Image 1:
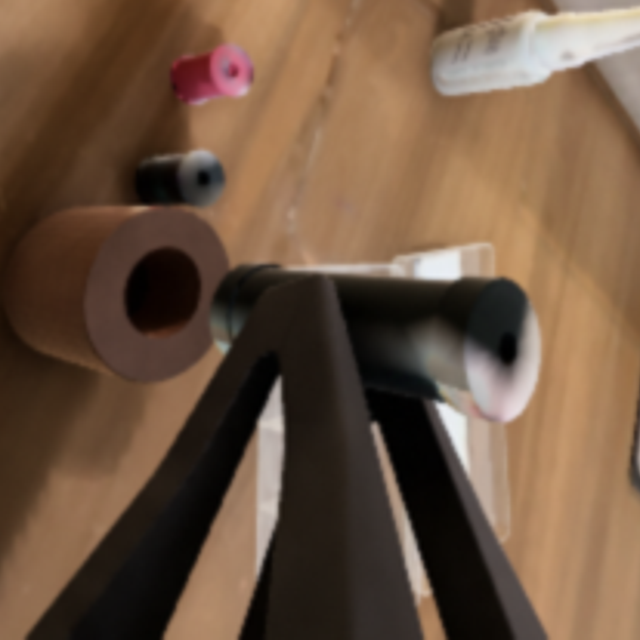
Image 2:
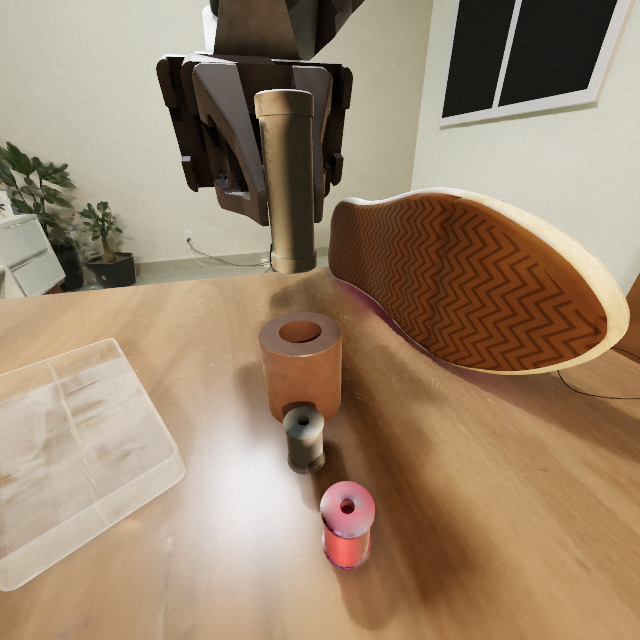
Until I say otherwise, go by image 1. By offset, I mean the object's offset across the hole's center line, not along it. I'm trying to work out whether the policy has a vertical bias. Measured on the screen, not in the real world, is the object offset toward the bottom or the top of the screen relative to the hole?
Bottom
